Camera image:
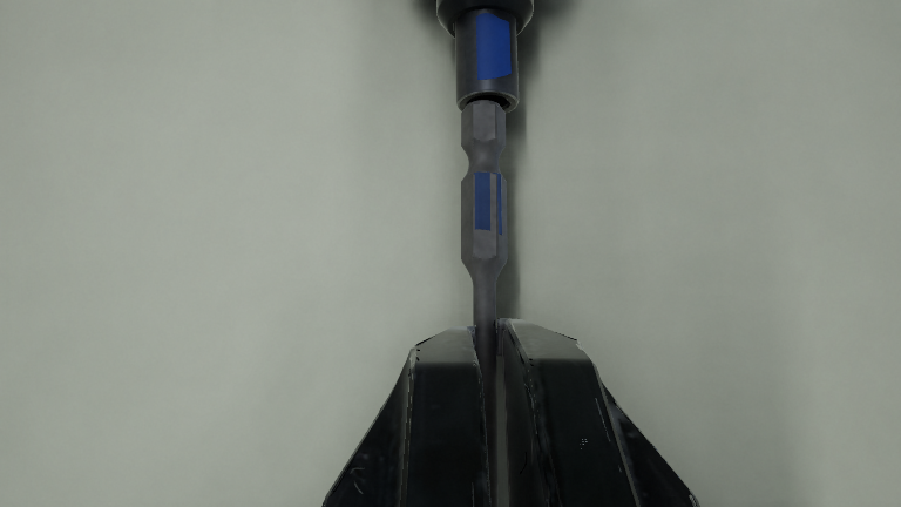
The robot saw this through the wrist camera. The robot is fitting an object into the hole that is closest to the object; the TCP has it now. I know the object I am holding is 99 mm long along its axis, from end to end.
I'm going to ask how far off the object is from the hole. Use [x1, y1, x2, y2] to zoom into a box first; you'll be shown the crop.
[390, 50, 640, 300]
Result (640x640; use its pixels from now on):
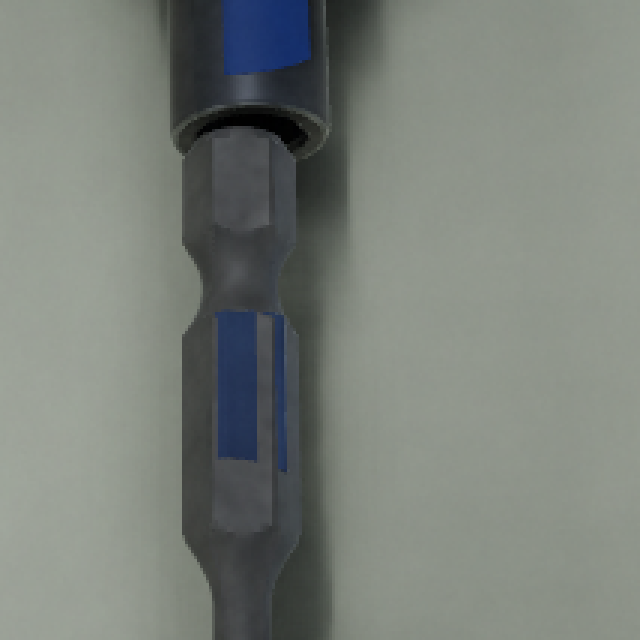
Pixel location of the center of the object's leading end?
(239, 144)
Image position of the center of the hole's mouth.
(250, 139)
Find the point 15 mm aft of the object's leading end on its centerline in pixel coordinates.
(240, 371)
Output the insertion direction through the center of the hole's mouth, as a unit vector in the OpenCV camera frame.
[-0.01, -0.97, 0.22]
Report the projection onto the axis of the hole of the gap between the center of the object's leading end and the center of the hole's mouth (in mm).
1.7
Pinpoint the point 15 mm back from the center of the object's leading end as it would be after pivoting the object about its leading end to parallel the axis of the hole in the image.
(245, 373)
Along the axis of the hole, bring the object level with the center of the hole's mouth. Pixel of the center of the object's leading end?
(238, 119)
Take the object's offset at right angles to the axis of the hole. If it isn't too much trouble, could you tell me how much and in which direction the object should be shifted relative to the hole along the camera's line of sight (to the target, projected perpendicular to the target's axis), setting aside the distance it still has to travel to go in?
3.0 mm away from the camera
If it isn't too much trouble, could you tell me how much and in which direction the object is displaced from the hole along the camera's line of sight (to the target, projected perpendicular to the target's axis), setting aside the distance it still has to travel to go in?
3.0 mm toward the camera
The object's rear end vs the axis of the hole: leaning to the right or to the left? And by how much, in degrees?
1 degree left
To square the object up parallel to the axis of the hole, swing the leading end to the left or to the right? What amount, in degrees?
1 degree left
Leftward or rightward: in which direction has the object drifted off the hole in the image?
Leftward
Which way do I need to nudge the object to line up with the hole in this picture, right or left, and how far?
Right, 0.8 mm
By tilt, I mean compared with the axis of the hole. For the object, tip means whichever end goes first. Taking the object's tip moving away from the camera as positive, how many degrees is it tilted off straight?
2°
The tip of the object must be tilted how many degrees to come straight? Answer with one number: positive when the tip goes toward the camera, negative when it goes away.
+2°
